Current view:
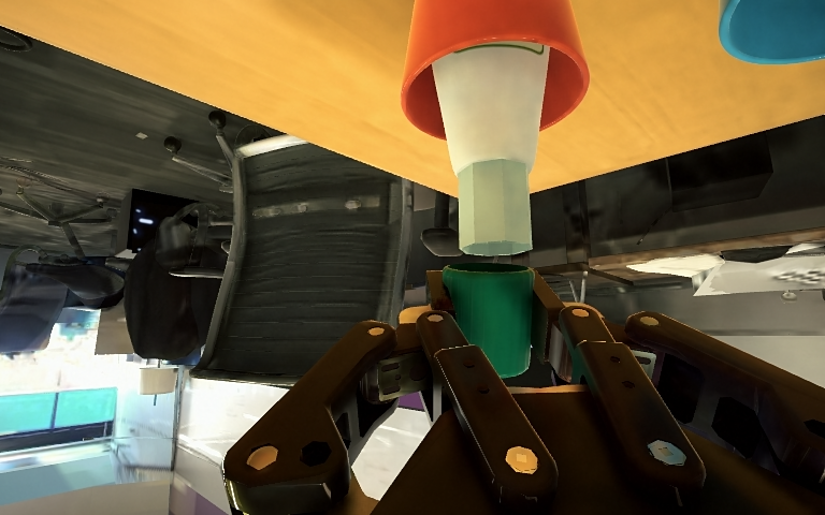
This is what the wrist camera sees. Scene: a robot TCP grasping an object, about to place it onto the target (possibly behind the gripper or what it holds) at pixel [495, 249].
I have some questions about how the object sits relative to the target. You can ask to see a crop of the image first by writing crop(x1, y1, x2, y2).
crop(390, 210, 590, 410)
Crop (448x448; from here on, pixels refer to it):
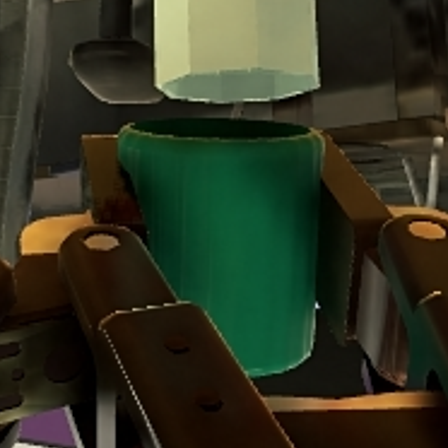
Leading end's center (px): [219, 127]
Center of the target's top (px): [237, 87]
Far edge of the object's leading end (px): [221, 116]
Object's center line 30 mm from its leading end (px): [215, 298]
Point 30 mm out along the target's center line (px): [244, 257]
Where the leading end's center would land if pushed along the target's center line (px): [217, 81]
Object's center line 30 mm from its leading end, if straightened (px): [225, 306]
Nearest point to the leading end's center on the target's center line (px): [239, 132]

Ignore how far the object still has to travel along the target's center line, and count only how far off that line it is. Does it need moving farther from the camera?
Yes.

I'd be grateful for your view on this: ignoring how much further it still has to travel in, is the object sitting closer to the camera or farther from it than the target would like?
closer

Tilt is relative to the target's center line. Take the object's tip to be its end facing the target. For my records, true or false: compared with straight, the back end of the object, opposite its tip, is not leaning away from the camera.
False

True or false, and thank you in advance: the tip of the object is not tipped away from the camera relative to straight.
True

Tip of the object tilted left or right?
Right

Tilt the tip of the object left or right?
Left
